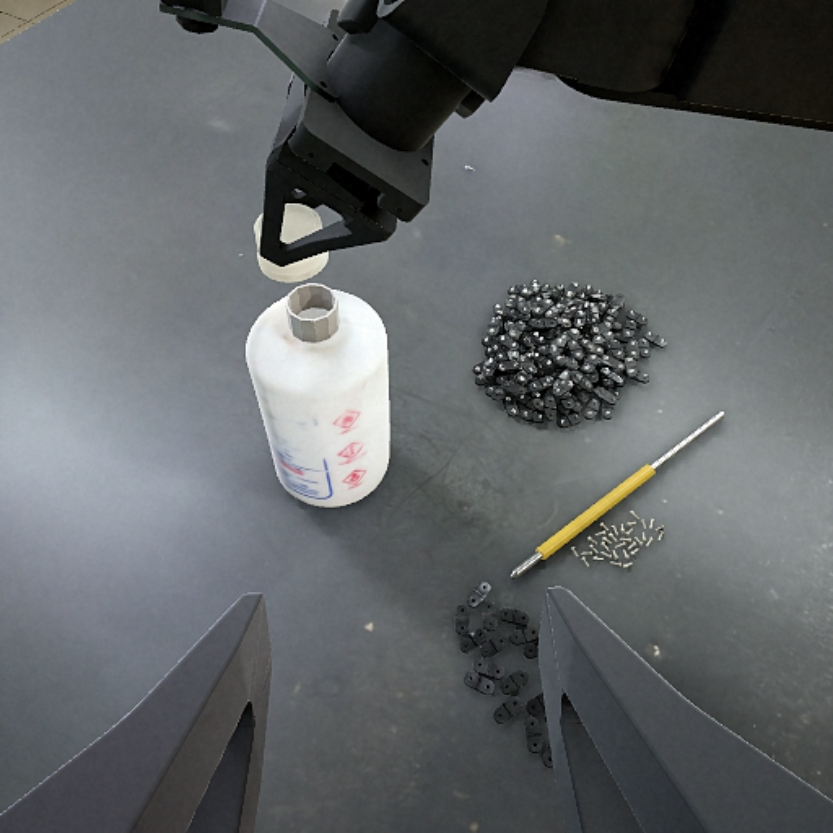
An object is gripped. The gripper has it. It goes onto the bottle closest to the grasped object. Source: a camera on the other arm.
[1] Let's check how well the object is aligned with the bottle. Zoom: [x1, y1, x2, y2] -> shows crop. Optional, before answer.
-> [180, 180, 350, 350]
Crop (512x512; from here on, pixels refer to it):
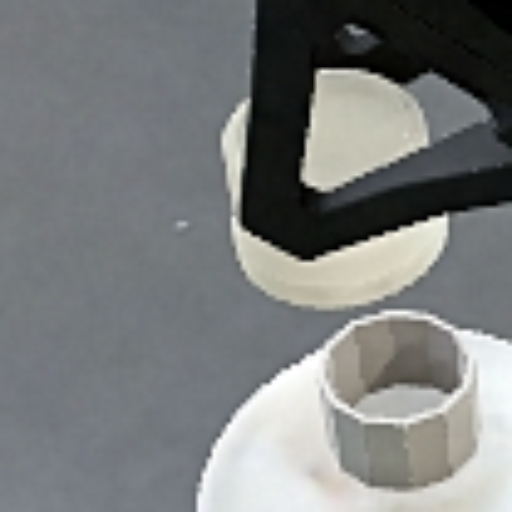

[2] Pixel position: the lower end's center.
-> [343, 237]

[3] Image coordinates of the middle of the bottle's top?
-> [396, 366]

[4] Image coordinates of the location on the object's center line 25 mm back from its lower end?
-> [325, 131]

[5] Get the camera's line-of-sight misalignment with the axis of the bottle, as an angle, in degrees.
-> 44 degrees

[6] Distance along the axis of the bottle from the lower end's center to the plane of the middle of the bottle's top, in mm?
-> 39.9 mm

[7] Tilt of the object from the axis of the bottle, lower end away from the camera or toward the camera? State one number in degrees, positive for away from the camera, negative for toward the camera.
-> -1

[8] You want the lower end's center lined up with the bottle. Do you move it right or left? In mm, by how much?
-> Right, 6.8 mm

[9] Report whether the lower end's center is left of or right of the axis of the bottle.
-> Left

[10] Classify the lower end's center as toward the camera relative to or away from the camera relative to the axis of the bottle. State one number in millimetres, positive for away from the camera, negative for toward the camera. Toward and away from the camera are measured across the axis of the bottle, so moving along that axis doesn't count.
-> -3.7
